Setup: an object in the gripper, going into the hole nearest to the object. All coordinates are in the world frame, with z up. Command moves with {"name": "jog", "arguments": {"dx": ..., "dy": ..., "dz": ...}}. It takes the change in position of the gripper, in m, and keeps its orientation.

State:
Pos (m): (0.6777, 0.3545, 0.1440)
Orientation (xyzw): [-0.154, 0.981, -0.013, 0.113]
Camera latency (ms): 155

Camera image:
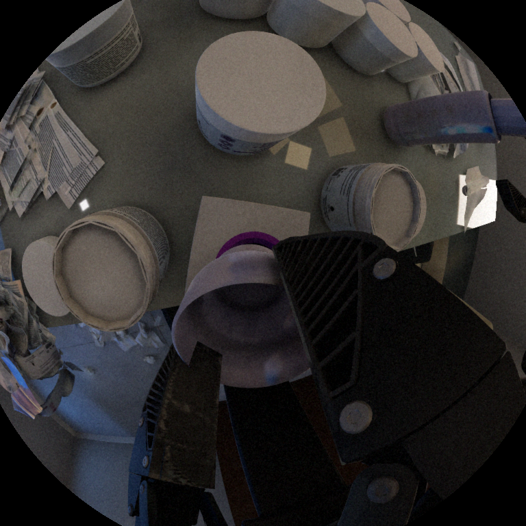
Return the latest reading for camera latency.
155 ms
